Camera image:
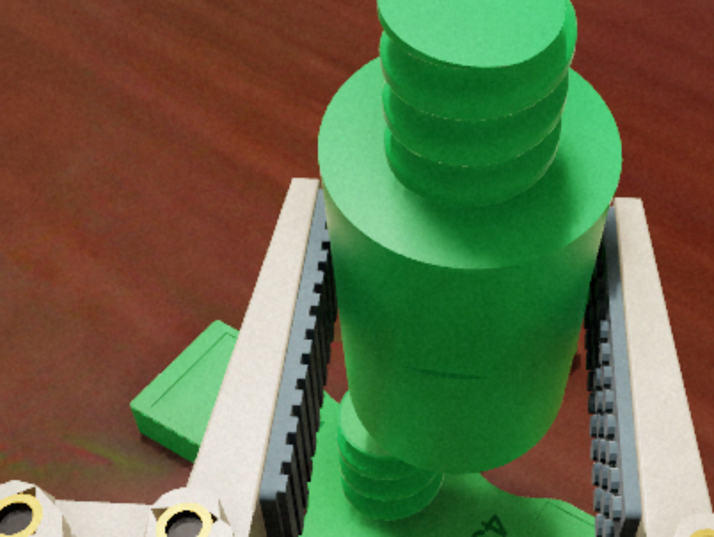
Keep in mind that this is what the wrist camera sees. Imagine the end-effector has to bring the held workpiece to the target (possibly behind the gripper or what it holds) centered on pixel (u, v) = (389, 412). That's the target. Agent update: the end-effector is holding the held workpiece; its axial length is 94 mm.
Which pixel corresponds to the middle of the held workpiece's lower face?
(457,371)

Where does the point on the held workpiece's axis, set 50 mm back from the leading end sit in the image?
(466,216)

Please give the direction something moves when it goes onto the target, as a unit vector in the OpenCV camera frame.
[-0.05, 0.68, 0.73]

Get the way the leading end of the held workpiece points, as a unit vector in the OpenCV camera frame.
[-0.05, 0.55, 0.83]

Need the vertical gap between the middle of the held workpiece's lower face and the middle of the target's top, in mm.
21.1 mm

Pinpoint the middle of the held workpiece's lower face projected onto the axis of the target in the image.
(386,349)

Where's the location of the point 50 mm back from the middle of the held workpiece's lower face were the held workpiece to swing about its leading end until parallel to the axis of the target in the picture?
(465,177)

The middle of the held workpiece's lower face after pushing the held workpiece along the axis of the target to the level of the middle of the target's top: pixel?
(454,433)

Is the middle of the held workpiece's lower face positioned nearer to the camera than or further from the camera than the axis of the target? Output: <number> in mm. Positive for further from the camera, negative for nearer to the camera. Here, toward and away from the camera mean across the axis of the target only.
-5.6

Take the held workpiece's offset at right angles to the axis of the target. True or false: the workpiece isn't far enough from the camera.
True

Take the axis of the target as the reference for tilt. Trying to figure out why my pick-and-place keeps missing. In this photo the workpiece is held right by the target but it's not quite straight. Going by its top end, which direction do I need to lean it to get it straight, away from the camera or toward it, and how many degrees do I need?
Away from the camera, 9°

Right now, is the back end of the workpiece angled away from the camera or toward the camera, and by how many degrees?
Toward the camera, 9 degrees

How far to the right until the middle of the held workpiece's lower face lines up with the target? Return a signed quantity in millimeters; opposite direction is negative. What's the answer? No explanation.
-13.8

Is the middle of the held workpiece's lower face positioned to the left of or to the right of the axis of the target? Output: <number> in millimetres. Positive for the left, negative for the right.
-13.8
